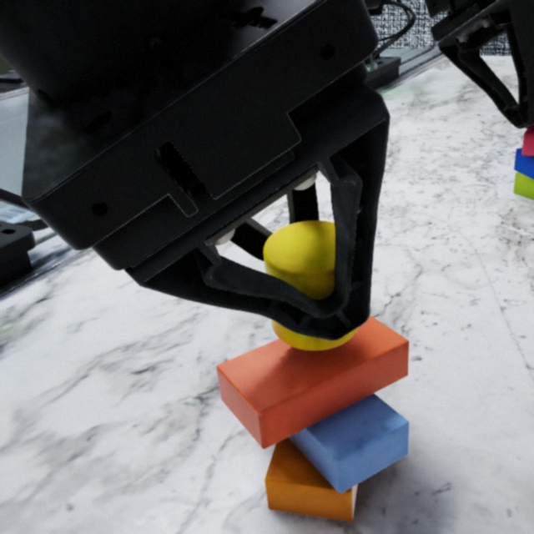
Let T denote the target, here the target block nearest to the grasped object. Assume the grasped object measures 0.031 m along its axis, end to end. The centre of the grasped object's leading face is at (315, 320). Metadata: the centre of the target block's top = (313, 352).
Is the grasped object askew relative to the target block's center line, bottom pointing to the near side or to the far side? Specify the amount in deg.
8.4° to the far side
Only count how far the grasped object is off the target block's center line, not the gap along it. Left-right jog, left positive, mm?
1.4 mm
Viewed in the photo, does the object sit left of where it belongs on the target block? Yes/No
No
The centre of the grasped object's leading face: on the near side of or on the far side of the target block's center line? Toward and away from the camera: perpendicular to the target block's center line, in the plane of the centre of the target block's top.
far side
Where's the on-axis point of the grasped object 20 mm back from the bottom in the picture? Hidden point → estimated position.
(313, 273)
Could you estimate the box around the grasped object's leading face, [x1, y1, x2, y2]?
[271, 292, 360, 352]
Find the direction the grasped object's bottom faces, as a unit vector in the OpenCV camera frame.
[0.09, 0.80, 0.59]
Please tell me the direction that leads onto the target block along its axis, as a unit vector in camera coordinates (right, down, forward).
[0.09, 0.88, 0.47]
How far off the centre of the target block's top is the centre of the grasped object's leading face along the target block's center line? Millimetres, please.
9.9 mm
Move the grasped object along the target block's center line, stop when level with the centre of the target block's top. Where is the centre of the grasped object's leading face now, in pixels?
(316, 344)
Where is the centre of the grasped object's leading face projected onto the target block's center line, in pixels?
(311, 328)
